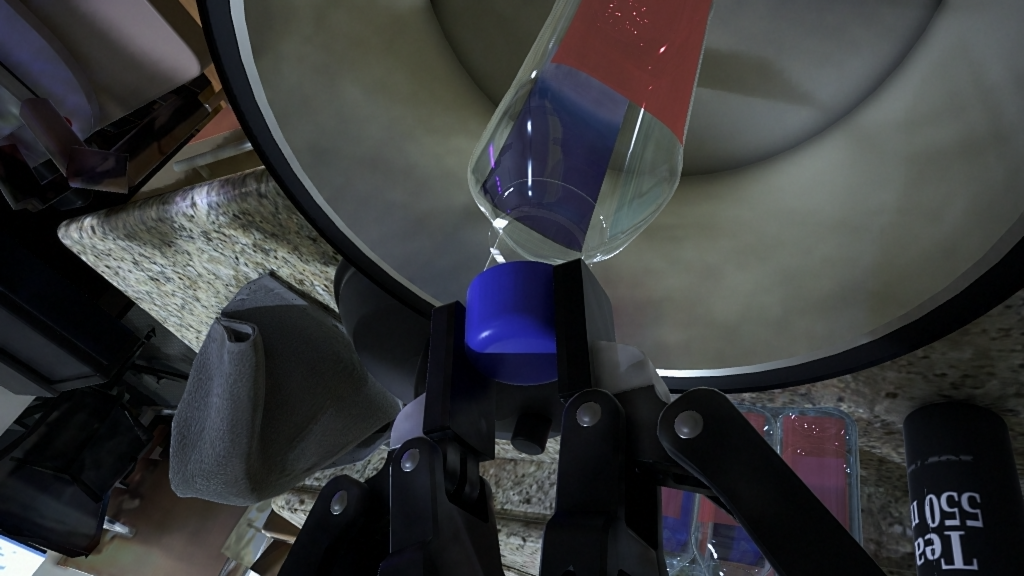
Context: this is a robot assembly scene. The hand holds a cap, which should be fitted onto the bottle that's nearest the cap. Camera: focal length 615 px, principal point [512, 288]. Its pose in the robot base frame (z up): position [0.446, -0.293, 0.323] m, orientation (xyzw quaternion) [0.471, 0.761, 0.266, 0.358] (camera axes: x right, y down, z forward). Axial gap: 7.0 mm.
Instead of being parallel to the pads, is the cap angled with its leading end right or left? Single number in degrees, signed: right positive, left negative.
+1
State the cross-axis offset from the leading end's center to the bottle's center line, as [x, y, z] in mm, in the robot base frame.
[4.3, -0.3, 0.0]
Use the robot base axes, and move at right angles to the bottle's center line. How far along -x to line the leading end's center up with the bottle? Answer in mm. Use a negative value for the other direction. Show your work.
Move right ≈ -0.8 mm, along [-0.11, 0.99, 0.00]
Move farther from the camera ≈ 4.2 mm, along [0.99, 0.11, 0.00]
x: -0.8 × -0.11 + 4.2 × 0.99 = 4.2 mm
=> -4.2
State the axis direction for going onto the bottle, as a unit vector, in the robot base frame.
[0.00, 0.00, -1.00]
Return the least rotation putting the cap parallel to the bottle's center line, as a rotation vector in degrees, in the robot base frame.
[16, 4, 0]
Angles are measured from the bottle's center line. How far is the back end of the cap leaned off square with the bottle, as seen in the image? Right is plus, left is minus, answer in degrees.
16°
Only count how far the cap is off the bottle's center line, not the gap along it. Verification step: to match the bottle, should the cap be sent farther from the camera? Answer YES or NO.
YES
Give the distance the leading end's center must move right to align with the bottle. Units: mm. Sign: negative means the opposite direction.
-0.8
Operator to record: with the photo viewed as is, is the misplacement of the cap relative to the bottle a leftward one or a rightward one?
Rightward
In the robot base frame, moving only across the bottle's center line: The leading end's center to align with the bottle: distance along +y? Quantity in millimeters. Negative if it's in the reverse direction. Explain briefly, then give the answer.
Move right ≈ -0.8 mm, along [-0.11, 0.99, 0.00]
Move farther from the camera ≈ 4.2 mm, along [0.99, 0.11, 0.00]
y: -0.8 × 0.99 + 4.2 × 0.11 = -0.3 mm
=> -0.3
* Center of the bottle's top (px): [526, 285]
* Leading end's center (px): [525, 297]
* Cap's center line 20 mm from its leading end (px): [525, 361]
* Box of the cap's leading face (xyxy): [467, 259, 583, 329]
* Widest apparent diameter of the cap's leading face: 116 px
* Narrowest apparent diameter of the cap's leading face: 70 px
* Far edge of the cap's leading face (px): [513, 329]
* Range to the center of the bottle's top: 17.3 cm
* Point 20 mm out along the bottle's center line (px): [504, 342]
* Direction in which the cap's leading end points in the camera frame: [0.01, -0.79, 0.61]
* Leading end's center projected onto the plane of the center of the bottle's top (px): [532, 278]
